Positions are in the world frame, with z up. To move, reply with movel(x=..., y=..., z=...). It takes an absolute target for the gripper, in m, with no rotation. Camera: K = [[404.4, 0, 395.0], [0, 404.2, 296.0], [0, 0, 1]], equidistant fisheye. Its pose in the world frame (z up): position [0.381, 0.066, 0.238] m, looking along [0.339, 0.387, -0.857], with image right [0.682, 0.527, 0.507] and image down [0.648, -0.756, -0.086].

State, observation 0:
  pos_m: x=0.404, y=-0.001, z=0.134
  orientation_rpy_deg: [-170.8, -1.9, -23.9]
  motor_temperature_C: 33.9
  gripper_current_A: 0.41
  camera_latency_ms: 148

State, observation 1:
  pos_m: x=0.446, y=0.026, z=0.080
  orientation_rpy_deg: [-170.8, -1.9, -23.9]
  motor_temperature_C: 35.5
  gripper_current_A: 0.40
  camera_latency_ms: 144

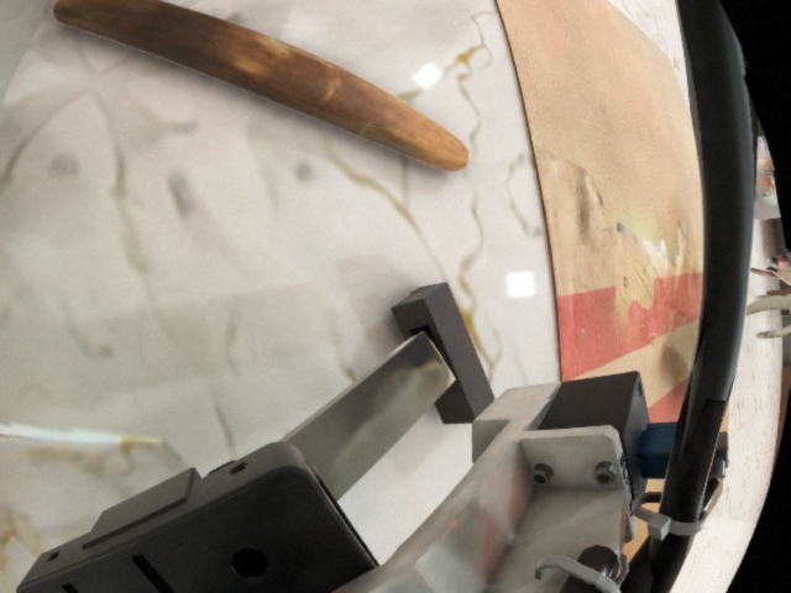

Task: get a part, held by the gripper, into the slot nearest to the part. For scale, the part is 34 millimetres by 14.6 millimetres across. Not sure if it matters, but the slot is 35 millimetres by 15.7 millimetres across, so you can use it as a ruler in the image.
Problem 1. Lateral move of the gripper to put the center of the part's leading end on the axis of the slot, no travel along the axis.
movel(x=0.446, y=0.022, z=0.069)
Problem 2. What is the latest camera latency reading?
144 ms
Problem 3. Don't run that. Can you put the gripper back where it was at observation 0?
movel(x=0.404, y=-0.001, z=0.134)
